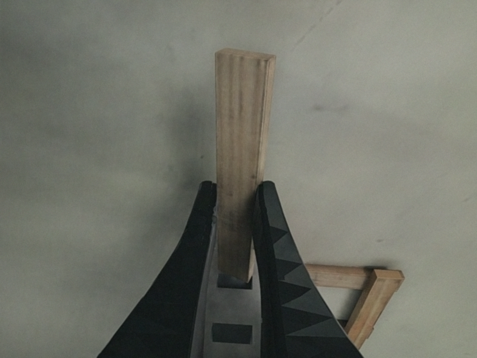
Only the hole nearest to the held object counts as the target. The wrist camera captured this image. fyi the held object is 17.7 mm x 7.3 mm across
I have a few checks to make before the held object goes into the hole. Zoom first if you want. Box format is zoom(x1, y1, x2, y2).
zoom(160, 180, 300, 320)
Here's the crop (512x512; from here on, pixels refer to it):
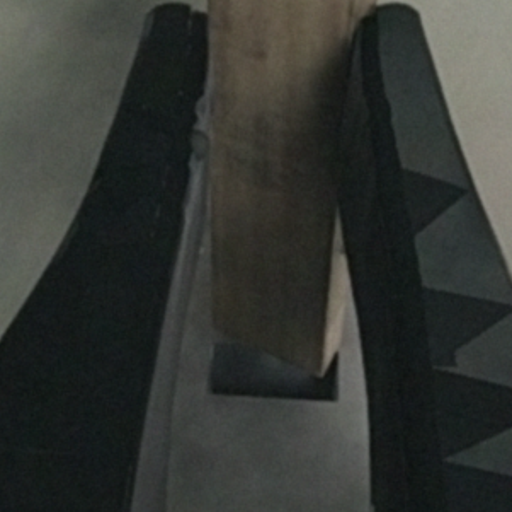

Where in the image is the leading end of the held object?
(276, 335)

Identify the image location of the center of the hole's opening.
(274, 371)

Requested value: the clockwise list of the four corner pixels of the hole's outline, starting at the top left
(212, 342), (338, 350), (338, 402), (206, 393)

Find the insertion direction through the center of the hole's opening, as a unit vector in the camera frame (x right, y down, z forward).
[-0.05, 0.81, 0.58]

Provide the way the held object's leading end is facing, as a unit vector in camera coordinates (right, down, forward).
[-0.04, 0.80, 0.60]

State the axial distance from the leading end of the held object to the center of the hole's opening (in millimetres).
6.4 mm

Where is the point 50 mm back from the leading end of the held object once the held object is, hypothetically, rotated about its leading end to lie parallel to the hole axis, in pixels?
(293, 67)

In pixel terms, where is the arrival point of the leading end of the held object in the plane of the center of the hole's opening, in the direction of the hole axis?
(274, 362)

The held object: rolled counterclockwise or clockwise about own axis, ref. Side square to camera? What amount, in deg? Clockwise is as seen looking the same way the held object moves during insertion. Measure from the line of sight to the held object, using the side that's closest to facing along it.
Clockwise, 23.7 degrees

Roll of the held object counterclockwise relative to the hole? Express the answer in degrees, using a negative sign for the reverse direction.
-23.2

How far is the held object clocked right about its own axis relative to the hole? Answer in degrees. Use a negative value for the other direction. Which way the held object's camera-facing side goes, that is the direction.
-23.2

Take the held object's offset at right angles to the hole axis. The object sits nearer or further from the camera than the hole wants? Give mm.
Further, 1.6 mm.

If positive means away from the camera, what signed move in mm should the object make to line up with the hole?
-1.6 mm

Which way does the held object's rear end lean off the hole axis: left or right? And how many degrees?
Left, 0.5 degrees

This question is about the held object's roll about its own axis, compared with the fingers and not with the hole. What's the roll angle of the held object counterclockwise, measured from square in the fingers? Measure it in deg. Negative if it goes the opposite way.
-25.2

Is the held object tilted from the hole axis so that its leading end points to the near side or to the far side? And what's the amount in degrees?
Far side, 1.4 degrees
